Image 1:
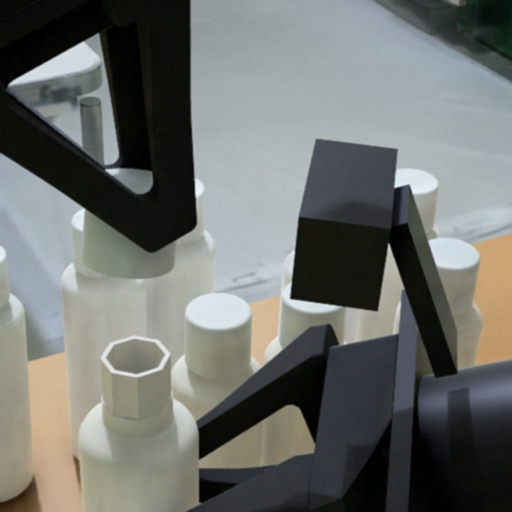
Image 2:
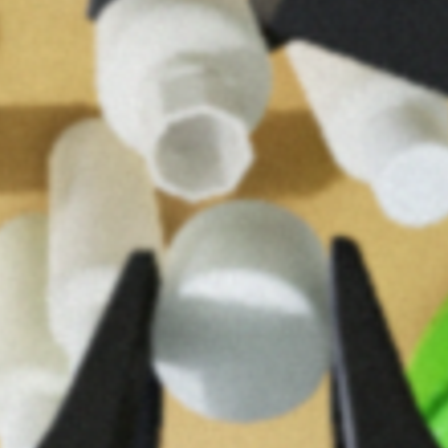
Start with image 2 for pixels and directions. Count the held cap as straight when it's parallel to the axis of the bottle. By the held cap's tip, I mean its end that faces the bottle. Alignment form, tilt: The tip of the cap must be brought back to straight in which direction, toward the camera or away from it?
The tip must be brought back 10° toward the camera.

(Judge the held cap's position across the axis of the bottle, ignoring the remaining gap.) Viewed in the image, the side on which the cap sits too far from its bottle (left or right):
Right

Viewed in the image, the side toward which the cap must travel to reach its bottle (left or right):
Left

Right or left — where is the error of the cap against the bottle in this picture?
Right

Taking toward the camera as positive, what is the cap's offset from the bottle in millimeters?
-3 mm

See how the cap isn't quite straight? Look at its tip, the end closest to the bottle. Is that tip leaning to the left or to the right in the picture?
Right
